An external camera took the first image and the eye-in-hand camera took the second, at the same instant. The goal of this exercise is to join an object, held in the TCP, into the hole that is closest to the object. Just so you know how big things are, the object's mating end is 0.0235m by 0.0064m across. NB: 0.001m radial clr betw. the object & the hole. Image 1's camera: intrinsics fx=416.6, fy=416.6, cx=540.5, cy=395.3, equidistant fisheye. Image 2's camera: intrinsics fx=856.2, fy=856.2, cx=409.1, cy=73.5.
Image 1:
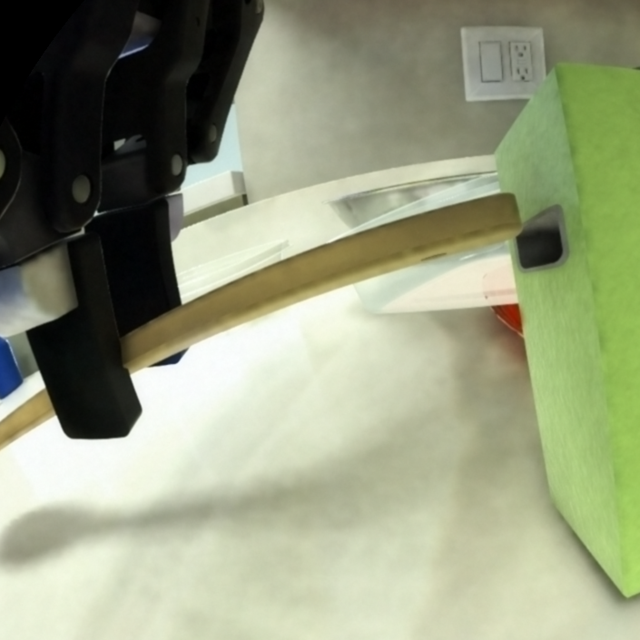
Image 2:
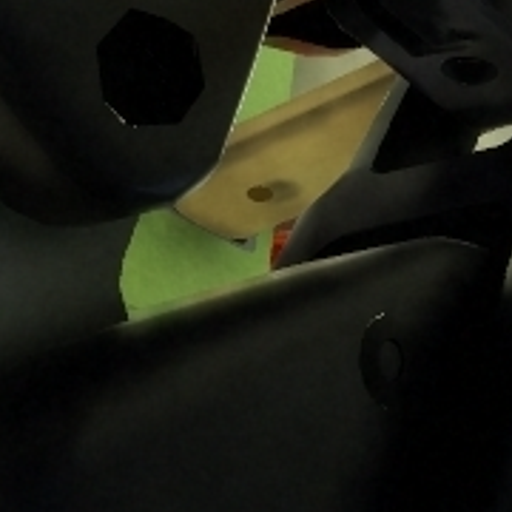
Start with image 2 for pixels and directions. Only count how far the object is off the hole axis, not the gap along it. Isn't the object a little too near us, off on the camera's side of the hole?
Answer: Yes
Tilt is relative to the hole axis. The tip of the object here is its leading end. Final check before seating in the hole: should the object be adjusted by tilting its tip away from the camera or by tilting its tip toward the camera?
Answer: It should be adjusted by tilting its tip 7.0° away from the camera.
